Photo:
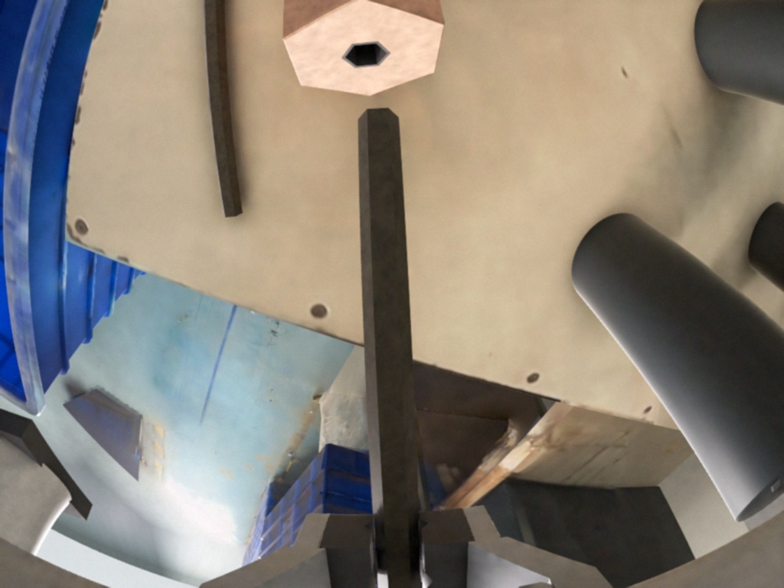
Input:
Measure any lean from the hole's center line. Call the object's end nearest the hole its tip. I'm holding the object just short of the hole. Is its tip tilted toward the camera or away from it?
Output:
Away from the camera.
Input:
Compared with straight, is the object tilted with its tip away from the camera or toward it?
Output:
It's tilted with its tip away from the camera.
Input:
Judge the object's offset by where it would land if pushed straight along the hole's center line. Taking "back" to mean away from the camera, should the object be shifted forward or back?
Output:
back
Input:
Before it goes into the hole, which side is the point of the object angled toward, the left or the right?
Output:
It's angled toward the right.
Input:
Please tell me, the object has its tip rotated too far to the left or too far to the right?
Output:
Too far to the right.
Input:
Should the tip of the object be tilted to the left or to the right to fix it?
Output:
The tip should be tilted to the left.
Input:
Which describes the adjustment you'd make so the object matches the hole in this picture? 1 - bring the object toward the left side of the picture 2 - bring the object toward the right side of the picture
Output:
1
